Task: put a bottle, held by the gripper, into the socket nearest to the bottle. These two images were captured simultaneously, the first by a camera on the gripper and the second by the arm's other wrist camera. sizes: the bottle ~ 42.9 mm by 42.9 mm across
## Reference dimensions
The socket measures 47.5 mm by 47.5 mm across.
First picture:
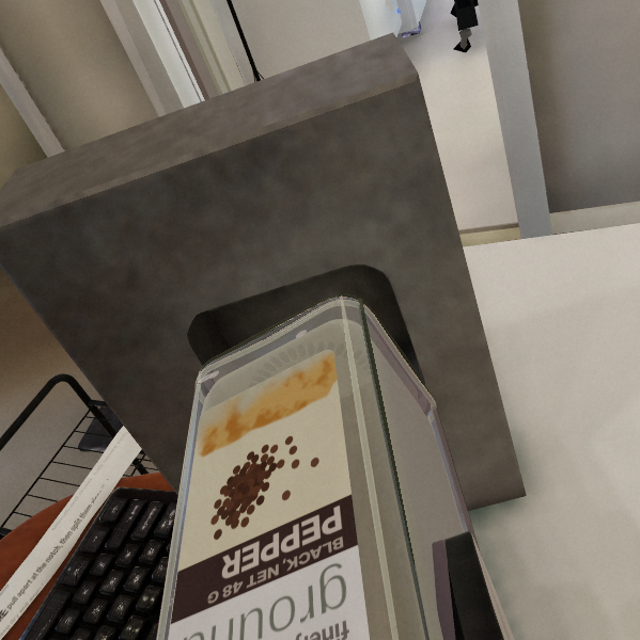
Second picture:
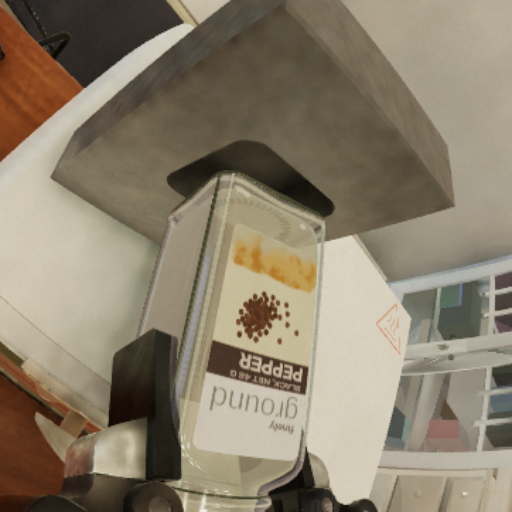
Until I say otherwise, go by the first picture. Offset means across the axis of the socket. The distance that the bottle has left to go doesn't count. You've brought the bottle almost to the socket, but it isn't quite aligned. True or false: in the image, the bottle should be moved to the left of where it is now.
True
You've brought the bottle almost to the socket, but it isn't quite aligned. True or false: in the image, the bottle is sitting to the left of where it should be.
False
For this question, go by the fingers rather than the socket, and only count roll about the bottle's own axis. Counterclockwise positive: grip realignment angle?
-9°
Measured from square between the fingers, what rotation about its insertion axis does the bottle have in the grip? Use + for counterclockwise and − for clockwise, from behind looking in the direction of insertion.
9°
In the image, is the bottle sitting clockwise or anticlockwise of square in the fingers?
anticlockwise
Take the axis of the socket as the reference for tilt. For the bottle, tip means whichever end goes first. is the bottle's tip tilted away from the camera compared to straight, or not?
yes
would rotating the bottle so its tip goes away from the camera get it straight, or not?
no
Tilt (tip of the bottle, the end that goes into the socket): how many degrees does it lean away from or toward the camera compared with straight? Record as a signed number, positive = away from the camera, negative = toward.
3°
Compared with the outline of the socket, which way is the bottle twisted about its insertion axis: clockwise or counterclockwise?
It's twisted counterclockwise.
